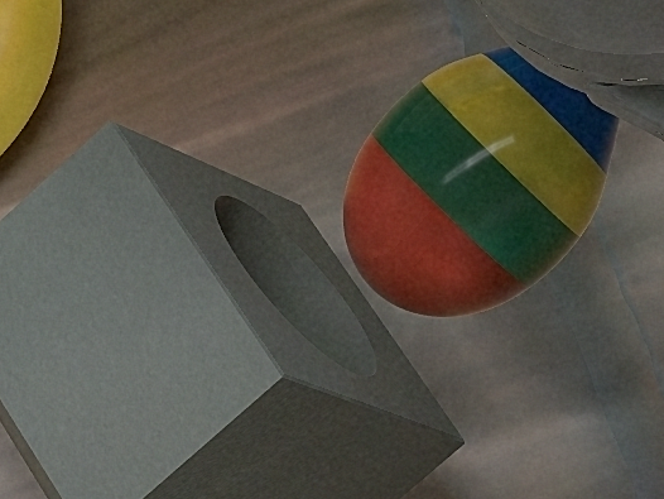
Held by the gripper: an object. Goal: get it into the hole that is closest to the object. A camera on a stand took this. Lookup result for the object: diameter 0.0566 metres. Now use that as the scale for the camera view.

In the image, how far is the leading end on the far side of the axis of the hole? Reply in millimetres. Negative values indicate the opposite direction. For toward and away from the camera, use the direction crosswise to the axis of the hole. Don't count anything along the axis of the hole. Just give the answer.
1.2

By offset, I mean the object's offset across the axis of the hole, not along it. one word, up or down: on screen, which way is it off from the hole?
down

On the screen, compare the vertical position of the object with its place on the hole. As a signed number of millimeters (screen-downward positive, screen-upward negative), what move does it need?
-13.4 mm

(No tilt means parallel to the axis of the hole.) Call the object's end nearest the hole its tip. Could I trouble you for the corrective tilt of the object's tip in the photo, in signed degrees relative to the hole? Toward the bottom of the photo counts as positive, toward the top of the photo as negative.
-5°

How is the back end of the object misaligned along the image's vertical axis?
Tilted up

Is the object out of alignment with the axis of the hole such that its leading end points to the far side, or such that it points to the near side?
near side
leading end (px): [372, 289]
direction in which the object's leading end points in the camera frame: [-0.69, 0.72, 0.09]
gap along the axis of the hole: 13.8 mm
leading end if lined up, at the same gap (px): [336, 250]
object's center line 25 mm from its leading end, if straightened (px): [446, 225]
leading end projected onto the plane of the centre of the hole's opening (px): [332, 324]
